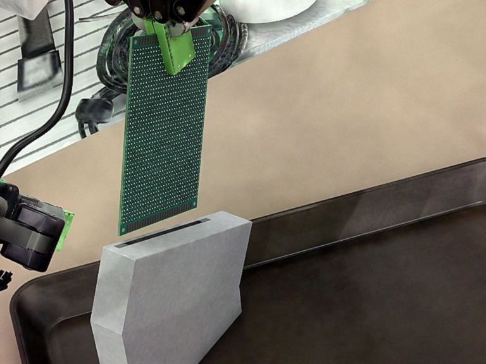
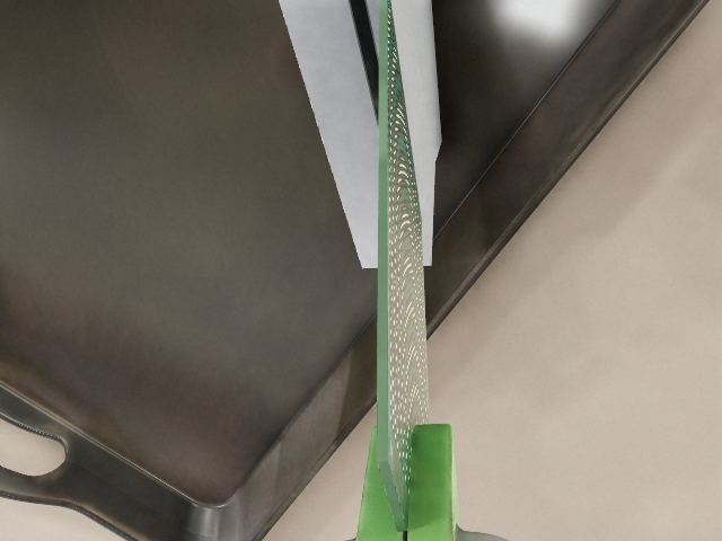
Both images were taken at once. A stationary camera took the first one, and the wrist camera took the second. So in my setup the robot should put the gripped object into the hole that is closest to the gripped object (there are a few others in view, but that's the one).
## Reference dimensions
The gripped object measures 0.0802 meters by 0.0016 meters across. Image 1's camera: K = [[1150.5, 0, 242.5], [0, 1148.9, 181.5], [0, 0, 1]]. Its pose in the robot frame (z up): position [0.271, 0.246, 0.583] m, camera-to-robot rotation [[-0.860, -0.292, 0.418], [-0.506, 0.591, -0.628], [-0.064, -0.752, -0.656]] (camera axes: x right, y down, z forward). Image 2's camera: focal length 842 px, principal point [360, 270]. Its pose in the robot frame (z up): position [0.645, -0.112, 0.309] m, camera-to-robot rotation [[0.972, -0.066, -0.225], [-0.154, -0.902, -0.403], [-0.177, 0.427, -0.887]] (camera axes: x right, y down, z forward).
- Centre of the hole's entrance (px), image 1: [165, 232]
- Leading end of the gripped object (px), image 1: [158, 221]
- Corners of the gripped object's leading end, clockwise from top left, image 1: [117, 235], [194, 207], [196, 207], [119, 236]
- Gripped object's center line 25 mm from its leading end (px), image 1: [161, 182]
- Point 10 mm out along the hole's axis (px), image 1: [168, 217]
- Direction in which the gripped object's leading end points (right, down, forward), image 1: [-0.09, 0.95, 0.29]
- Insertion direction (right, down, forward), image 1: [-0.19, 0.94, 0.27]
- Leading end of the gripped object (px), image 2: [403, 109]
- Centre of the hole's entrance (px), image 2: [378, 95]
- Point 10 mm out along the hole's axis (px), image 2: [375, 123]
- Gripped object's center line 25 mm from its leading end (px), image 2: [404, 176]
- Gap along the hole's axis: 5.0 mm
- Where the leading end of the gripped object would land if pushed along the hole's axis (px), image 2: [404, 96]
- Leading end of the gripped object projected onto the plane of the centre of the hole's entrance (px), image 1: [157, 228]

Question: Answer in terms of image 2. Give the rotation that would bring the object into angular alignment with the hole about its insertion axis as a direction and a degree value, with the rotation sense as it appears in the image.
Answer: anticlockwise 2 deg

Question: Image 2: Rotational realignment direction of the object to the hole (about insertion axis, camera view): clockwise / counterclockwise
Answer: counterclockwise

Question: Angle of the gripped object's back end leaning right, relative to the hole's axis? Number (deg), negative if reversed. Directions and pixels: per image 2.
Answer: 3

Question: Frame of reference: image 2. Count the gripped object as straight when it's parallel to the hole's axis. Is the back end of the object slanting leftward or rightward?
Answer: It slants rightward.

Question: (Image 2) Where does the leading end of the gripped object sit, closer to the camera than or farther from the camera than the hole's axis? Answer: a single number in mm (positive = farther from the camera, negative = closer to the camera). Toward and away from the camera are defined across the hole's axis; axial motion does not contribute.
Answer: -0.6

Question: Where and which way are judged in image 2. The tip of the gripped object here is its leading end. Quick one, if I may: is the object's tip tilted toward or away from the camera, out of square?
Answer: Away
